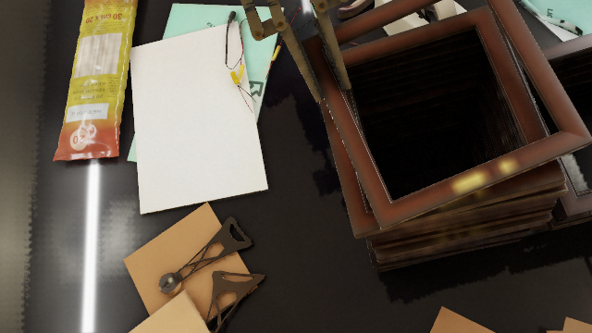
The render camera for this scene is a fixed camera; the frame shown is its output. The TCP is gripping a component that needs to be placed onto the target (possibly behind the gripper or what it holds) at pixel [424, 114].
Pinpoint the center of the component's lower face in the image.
[435, 93]
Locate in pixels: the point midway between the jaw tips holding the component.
[331, 89]
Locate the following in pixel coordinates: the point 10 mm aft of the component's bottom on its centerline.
[435, 89]
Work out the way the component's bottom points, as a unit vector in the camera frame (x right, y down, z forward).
[0.18, 0.22, 0.96]
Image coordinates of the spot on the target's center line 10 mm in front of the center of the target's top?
[424, 109]
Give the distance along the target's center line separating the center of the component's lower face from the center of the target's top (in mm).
23 mm
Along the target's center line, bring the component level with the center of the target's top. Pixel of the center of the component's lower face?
[434, 106]
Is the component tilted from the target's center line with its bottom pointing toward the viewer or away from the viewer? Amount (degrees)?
away, 7.6°
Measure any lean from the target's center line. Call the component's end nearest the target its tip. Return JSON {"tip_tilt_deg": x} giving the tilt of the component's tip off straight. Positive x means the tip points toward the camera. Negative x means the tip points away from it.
{"tip_tilt_deg": -7.6}
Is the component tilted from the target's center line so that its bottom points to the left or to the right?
left
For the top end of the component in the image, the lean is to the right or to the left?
right
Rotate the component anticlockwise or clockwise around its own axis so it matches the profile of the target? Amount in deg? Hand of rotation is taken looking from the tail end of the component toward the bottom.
clockwise, 7.8°
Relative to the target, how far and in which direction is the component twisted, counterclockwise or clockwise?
It's twisted 7.8° counterclockwise.
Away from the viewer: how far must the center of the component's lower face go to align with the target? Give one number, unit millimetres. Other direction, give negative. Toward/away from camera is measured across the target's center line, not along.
-8
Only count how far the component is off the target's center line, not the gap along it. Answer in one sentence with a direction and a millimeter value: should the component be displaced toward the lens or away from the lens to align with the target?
It should be displaced 8 mm toward the lens.
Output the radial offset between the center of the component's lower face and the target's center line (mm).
12 mm
